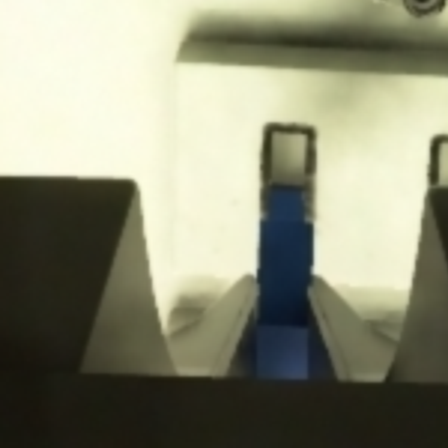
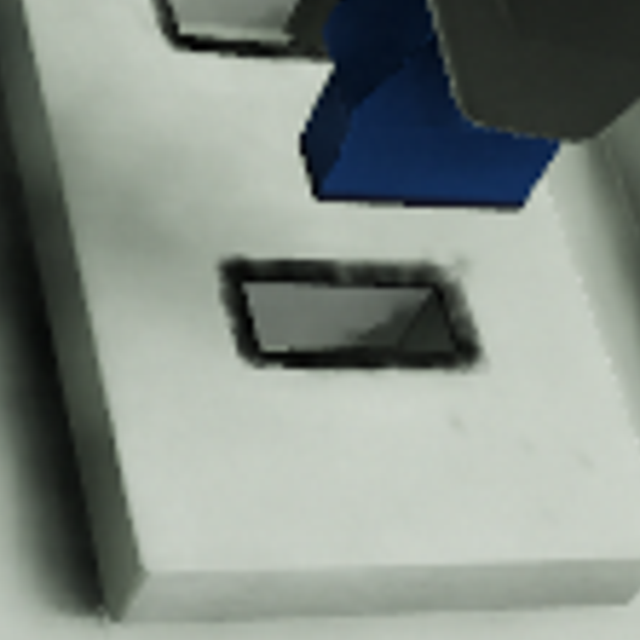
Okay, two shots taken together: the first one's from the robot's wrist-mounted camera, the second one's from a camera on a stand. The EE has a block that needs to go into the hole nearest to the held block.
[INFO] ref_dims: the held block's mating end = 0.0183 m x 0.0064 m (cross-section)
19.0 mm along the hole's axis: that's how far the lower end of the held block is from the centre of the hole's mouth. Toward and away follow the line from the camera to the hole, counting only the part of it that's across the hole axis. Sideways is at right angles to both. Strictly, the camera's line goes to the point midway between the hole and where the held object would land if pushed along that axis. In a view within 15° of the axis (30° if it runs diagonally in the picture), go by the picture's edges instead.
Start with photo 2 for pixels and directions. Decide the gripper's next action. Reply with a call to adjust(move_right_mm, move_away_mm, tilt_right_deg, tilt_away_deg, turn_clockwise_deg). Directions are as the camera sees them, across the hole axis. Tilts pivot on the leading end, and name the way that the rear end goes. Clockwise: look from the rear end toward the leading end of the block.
adjust(1.9, 1.5, 2, 0, -1)

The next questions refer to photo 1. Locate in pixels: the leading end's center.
[285, 231]

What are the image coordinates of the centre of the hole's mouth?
[287, 175]

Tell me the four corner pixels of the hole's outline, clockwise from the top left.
[271, 132], [307, 134], [304, 217], [268, 215]

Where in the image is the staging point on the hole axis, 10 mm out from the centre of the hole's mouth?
[286, 208]

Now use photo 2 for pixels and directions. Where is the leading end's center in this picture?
[410, 176]

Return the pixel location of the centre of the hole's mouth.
[352, 315]

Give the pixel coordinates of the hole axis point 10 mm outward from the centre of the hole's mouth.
[395, 246]

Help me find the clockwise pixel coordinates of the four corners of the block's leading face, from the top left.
[296, 140], [500, 152], [521, 212], [314, 202]

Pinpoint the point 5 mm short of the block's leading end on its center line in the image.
[432, 136]

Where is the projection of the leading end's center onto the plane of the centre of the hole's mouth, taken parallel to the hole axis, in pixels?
[327, 315]

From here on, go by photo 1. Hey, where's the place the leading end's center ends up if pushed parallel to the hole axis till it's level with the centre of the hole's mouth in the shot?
[288, 164]
